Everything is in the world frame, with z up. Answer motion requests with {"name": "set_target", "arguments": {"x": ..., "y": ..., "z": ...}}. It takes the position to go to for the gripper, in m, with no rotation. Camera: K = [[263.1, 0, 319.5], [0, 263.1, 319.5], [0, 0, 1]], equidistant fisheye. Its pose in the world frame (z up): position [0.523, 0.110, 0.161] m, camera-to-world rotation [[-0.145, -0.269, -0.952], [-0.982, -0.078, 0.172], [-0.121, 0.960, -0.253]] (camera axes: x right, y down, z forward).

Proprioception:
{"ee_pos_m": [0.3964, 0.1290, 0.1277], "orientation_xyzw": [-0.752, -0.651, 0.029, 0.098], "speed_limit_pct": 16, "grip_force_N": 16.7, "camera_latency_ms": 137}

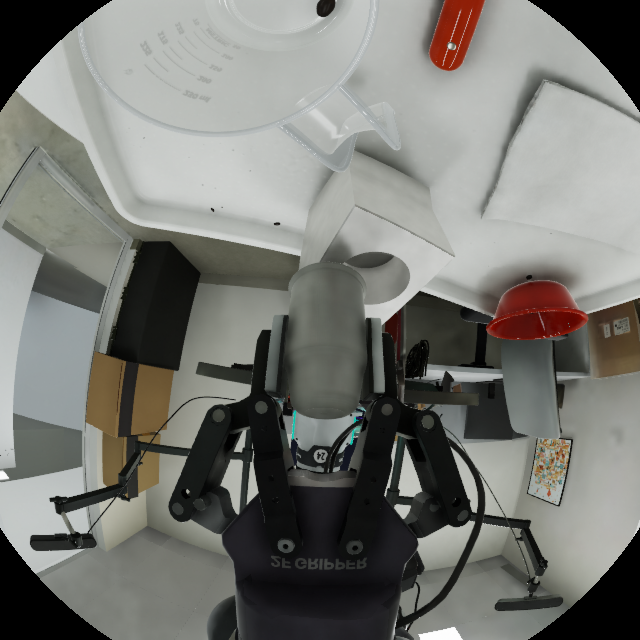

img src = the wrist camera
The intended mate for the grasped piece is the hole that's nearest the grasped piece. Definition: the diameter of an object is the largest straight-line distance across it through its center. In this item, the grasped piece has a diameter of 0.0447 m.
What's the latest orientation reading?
[-0.752, -0.651, 0.029, 0.098]
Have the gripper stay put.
{"name": "set_target", "arguments": {"x": 0.3964, "y": 0.1290, "z": 0.1277}}
